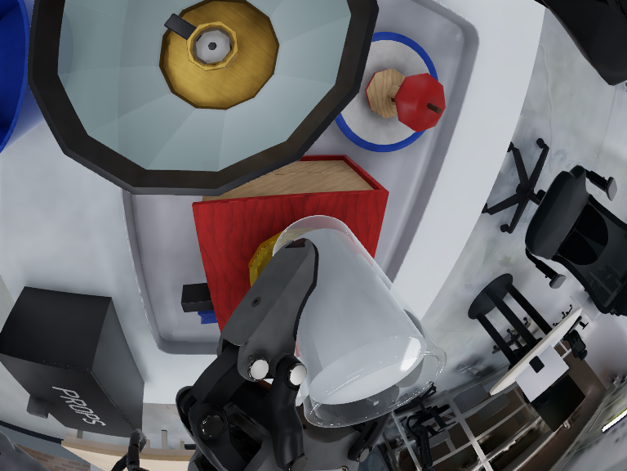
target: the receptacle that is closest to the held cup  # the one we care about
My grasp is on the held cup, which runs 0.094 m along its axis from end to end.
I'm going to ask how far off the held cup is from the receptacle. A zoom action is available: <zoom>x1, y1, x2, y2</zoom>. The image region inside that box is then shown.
<zoom>120, 100, 450, 430</zoom>
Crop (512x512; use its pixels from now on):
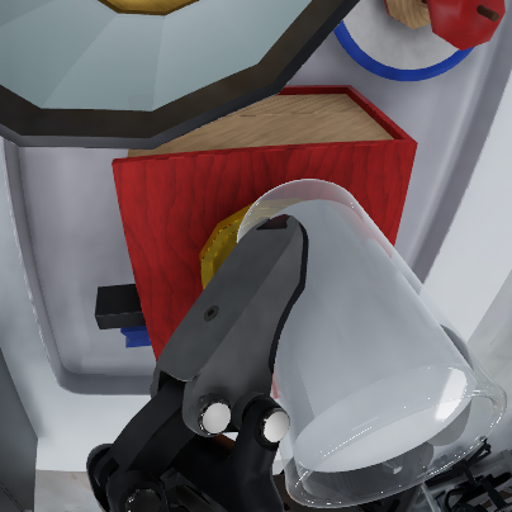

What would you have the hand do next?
Move the held cup 14 mm left and 19 mm farther from the camera. Then guide it straight in.
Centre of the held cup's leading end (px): [299, 232]
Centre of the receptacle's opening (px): [276, 269]
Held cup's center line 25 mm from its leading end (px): [319, 276]
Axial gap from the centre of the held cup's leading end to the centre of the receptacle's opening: 6 mm
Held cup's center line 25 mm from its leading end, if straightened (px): [319, 277]
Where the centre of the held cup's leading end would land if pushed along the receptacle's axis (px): [295, 224]
